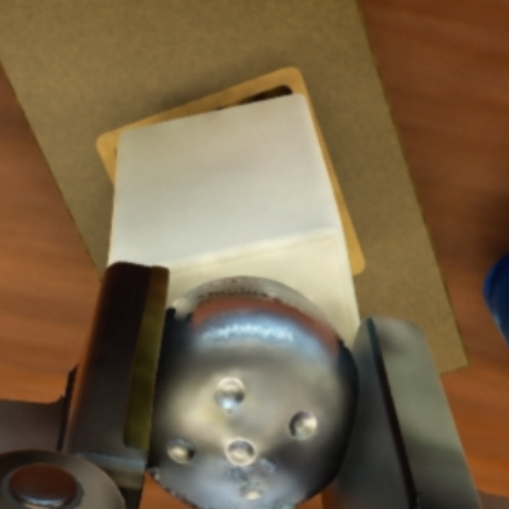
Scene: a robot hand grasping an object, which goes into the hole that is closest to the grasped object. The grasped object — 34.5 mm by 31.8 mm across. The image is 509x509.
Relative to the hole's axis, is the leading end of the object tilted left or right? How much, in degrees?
left, 0.8 degrees
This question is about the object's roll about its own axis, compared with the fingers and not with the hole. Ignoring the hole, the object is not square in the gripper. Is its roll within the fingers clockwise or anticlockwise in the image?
Anticlockwise
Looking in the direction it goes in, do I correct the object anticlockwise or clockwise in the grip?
clockwise
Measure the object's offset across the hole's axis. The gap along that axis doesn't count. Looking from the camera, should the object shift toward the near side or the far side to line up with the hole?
Far side
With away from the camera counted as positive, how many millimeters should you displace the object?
3.3 mm
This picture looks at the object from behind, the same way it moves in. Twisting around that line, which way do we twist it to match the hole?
Counterclockwise.
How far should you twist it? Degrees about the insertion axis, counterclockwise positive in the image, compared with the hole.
+8.2
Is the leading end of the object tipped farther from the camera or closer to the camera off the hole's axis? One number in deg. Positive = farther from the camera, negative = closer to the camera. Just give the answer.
1.6
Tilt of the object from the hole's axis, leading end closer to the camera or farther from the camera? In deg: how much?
farther, 1.6 degrees
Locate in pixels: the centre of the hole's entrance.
(234,206)
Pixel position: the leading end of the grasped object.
(232,207)
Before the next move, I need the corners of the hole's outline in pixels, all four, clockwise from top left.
(110,146), (289,82), (351,262), (185,319)
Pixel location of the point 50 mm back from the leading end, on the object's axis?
(239,328)
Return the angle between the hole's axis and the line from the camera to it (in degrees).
19.3 degrees
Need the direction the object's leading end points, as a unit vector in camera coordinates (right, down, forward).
[-0.06, -0.37, 0.93]
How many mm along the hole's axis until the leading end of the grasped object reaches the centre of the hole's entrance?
10.0 mm
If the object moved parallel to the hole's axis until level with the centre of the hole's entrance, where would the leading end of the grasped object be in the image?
(231,189)
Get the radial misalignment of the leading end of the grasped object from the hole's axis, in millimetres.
3.3 mm
